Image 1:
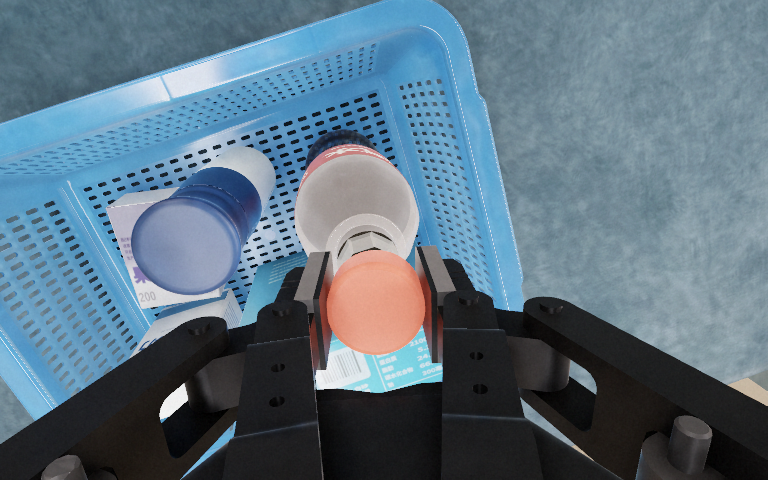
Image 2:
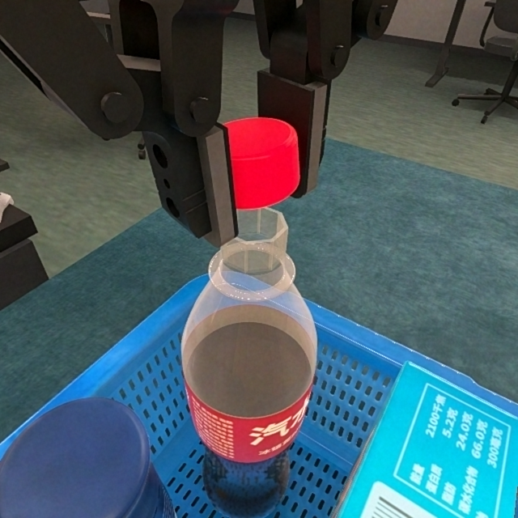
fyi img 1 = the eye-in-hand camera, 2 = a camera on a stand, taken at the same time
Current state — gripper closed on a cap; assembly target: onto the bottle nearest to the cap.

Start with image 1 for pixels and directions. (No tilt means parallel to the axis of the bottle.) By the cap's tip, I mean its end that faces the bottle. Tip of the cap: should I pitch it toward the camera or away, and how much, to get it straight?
Toward, 7°
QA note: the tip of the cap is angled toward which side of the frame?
Right
